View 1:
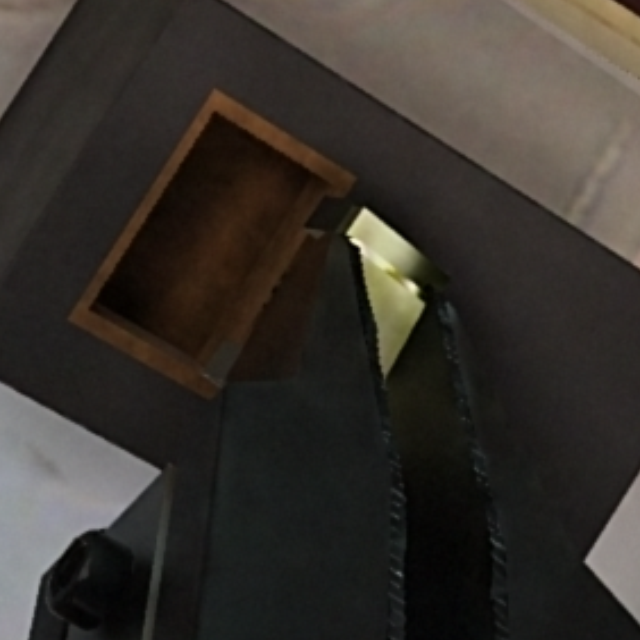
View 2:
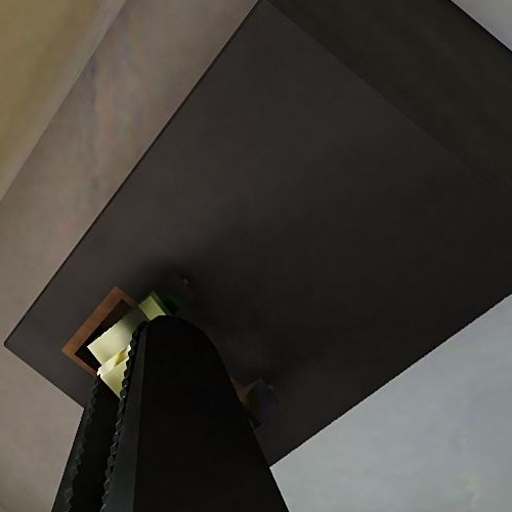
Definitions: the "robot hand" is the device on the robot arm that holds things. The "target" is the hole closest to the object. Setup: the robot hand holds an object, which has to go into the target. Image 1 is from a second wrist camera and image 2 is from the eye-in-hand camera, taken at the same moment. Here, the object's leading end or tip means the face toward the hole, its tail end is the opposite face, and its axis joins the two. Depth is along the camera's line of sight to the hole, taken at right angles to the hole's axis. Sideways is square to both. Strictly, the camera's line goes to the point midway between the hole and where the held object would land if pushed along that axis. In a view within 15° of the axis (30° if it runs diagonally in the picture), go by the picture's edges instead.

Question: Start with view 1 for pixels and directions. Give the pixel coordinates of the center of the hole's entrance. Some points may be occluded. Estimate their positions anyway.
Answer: [214, 247]
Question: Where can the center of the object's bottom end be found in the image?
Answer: [304, 320]
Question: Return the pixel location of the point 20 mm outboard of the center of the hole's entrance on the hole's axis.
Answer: [284, 316]
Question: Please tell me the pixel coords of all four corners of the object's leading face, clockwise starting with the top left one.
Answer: [317, 213], [395, 276], [292, 428], [210, 366]
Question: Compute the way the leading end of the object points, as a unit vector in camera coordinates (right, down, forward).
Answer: [-0.42, 0.00, 0.91]
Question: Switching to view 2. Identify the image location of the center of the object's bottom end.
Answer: [204, 350]
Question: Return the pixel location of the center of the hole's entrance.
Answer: [158, 376]
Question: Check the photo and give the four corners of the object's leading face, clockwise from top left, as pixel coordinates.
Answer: [138, 315], [185, 278], [273, 388], [221, 418]
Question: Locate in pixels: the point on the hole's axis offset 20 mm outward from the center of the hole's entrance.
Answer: [80, 508]
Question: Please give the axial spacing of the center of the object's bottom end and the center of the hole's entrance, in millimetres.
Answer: 1.6
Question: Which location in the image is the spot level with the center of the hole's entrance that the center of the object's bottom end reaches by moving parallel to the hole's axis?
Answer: [208, 341]
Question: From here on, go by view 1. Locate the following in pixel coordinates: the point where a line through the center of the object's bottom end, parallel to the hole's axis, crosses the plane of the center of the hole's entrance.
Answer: [299, 315]
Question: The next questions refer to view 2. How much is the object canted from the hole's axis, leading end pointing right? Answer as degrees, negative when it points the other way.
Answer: 11.0
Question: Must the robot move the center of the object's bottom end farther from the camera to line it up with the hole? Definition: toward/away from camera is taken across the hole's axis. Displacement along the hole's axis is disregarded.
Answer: Yes
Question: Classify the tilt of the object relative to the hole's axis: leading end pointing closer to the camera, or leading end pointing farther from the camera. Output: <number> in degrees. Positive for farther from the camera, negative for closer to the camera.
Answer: 2.8
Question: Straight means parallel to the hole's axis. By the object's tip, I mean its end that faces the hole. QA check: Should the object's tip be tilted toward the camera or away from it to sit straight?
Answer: The tip should be tilted 2.8° toward the camera.
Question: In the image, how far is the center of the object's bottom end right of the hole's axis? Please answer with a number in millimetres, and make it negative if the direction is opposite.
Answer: 2.9
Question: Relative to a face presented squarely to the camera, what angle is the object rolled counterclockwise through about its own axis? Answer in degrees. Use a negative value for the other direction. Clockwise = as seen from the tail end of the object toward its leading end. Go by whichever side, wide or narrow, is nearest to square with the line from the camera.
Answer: -7.8
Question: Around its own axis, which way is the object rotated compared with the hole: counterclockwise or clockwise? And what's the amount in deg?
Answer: 6.9° clockwise
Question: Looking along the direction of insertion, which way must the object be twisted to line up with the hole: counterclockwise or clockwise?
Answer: counterclockwise
